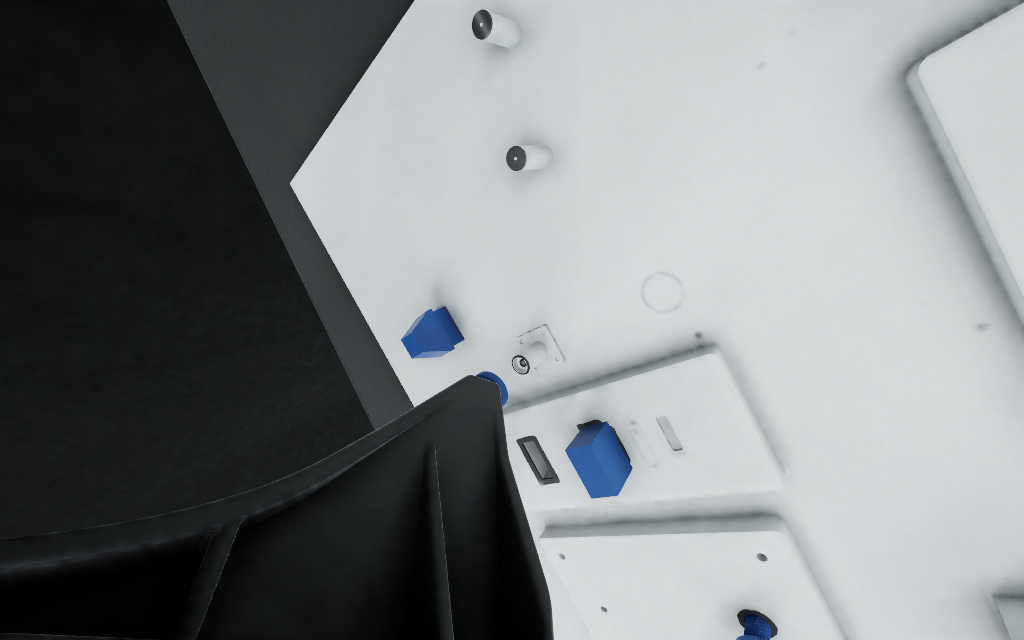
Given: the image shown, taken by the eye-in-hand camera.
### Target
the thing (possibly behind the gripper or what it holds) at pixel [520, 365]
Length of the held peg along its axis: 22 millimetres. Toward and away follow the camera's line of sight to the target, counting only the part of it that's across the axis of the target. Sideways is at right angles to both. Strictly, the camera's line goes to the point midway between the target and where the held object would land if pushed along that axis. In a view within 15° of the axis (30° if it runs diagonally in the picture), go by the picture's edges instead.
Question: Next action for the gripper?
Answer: It's lined up and straight, so guide it straight on.
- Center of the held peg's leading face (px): (491, 389)
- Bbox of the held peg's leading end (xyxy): [474, 370, 508, 407]
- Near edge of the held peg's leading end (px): (503, 380)
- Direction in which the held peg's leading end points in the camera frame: [0.52, -0.33, 0.79]
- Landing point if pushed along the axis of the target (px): (521, 366)
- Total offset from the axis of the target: 0 mm
